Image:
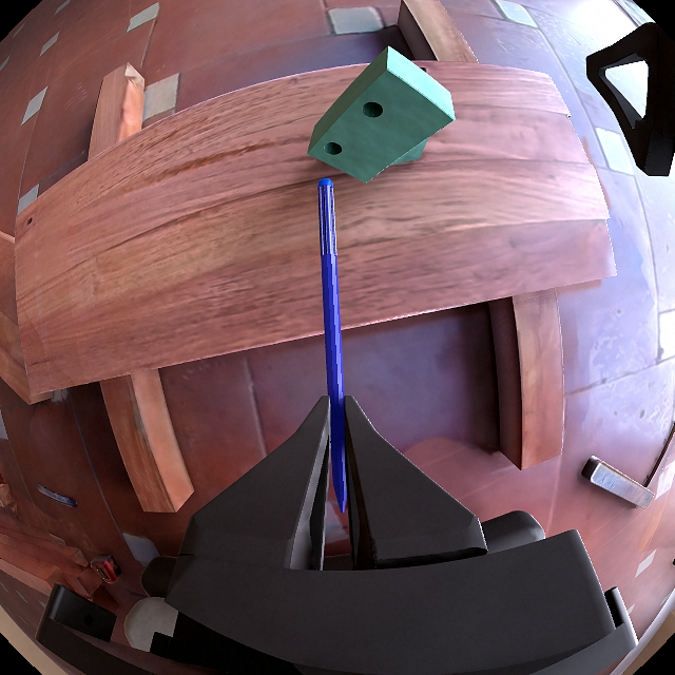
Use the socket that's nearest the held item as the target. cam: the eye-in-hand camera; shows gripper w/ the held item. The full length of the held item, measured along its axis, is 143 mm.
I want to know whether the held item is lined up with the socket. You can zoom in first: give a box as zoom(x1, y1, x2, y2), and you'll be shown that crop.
zoom(210, 120, 370, 280)
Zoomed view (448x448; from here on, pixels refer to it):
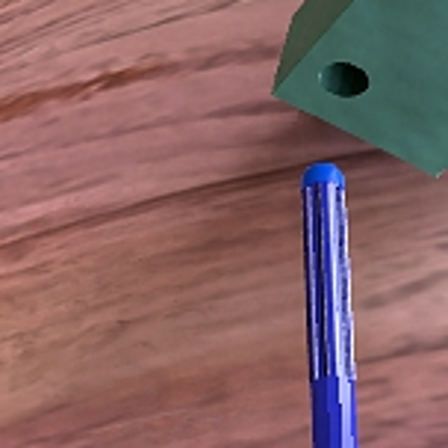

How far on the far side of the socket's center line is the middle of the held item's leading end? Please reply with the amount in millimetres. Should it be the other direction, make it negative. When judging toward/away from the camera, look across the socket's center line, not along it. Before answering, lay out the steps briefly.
Leading end at (321, 171), socket at (344, 80)
Gap along the axis ≈ 29.8 mm
Pushed straight in, it lands at (346, 51)
Its miss has a component of 28.5 px toward the camera
Scale that way ≈ 3.79 px/mm
Offset = 28.5 / 3.79 = 7.5 mm
So: -7.5

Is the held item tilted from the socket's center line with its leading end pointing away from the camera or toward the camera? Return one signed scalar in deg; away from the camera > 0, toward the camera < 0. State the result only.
-5

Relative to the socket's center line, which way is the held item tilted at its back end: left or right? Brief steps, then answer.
Leading end at (321, 171)
30 mm back along its center line: (329, 339)
If it were straight, that would be at (291, 328)
The difference has a component of 39.8 px right
At about 6.84 px/mm, that's 39.8 / 6.84 = 5.8 mm
Its back end leans asin(5.8 / 30) = 11° that way, so its leading end points left
So: Right

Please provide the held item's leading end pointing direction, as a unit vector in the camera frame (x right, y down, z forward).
[-0.05, -1.00, 0.08]

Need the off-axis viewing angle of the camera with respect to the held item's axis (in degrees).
56°

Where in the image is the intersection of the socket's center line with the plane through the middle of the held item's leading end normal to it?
(320, 199)

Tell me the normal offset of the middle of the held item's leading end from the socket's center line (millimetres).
7.5 mm
